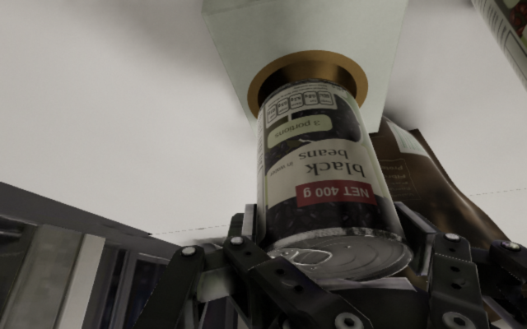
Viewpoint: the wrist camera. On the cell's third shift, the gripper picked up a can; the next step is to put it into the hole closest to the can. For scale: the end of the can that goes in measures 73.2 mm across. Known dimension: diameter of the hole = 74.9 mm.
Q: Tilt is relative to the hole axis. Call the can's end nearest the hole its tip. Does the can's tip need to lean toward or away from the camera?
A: It needs to lean toward the camera.

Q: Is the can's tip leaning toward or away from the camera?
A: It's leaning away from the camera.

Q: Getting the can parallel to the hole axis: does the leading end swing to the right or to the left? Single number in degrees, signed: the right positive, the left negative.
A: +3.0

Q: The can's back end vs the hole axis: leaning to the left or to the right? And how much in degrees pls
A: Right, 3.0°
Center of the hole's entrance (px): (306,99)
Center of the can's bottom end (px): (306,120)
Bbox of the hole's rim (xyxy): [257, 60, 356, 128]
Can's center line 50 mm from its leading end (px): (315,174)
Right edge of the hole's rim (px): (356,93)
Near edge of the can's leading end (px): (302,78)
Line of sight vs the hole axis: 48.5°
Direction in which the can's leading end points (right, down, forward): [-0.02, -0.78, 0.63]
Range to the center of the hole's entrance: 22.1 cm
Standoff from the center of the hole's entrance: 20.1 mm
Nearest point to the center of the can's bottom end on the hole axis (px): (308,120)
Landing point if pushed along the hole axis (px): (304,99)
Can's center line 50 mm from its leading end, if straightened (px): (311,182)
